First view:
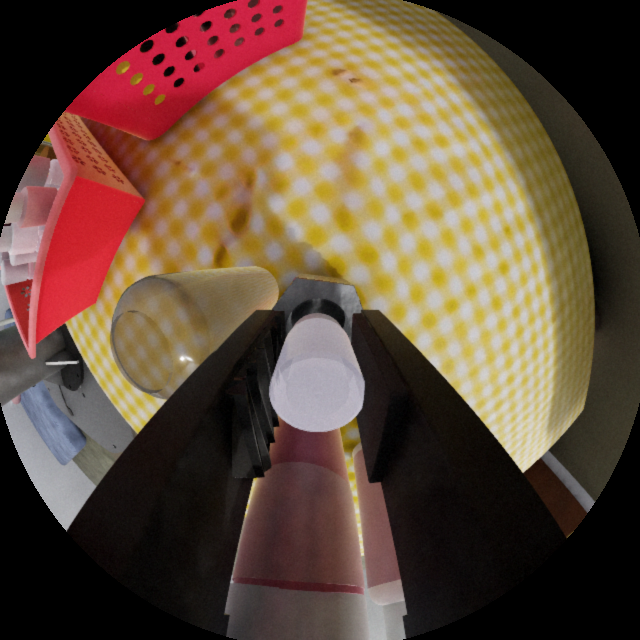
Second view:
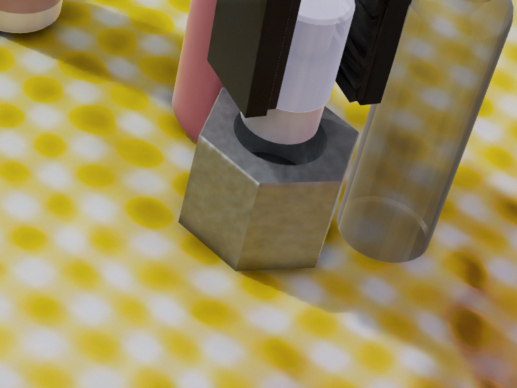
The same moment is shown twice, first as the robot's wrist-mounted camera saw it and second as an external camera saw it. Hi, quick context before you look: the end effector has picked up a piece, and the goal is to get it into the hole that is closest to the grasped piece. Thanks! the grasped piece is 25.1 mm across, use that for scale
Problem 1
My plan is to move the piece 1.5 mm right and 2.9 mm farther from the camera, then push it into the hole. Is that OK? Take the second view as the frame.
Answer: Not yet. That move goes the wrong way. Move the piece 1.5 mm right and 2.9 mm closer to the camera. Then push it straight in.
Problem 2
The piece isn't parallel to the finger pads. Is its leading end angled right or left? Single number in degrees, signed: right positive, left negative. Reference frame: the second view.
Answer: +1
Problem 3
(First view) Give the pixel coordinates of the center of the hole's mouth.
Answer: (318, 330)
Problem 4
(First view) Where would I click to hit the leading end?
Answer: (317, 339)
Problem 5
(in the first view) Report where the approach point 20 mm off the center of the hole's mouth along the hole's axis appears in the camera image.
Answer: (318, 346)
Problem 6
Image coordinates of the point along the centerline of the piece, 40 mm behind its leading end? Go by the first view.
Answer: (317, 388)
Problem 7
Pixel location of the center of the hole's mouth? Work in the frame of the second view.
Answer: (280, 133)
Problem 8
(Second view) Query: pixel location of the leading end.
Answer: (279, 118)
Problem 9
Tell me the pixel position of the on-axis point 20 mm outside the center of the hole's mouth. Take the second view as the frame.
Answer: (295, 80)
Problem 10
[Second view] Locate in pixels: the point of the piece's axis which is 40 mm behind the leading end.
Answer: (309, 8)
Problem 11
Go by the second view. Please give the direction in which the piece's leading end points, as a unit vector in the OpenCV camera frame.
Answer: [-0.20, 0.73, 0.66]
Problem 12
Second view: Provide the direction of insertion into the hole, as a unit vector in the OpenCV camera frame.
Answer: [-0.20, 0.73, 0.65]
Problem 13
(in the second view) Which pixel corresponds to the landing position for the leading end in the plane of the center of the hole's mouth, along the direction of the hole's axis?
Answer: (277, 125)
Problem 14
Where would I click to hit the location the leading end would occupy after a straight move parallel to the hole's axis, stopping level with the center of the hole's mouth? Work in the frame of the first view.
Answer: (317, 337)
